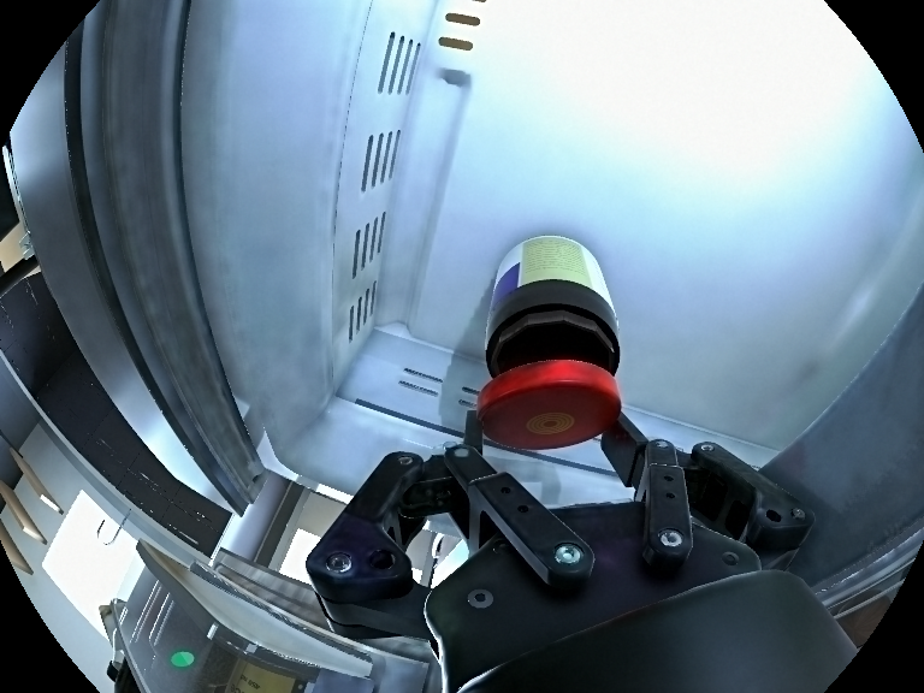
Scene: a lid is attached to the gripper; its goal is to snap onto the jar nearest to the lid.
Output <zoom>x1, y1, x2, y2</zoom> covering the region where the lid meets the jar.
<zoom>420, 290, 640, 510</zoom>
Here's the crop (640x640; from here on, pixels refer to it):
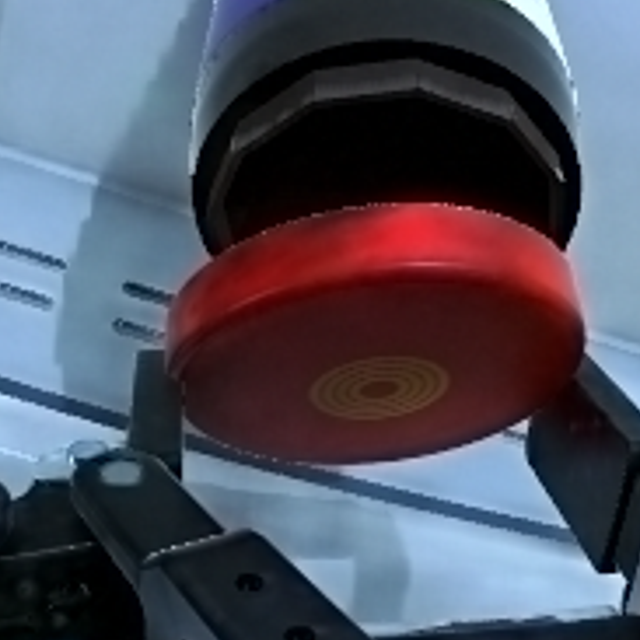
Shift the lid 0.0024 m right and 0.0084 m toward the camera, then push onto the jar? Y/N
No. Swing the lid's rear end 6° left and 13° toward the camera, pivoting on its leading end. Then make that move, and push it straight on.
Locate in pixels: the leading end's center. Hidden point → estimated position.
(372, 325)
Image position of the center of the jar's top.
(388, 241)
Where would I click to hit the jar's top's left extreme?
(207, 242)
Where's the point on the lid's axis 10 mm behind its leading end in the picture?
(378, 383)
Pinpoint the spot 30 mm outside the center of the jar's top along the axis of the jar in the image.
(388, 393)
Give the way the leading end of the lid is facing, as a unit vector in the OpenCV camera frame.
[0.04, -0.78, 0.63]
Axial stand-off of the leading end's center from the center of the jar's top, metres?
0.0100 m
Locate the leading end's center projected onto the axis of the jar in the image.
(388, 287)
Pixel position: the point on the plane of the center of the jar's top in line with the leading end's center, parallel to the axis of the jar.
(373, 279)
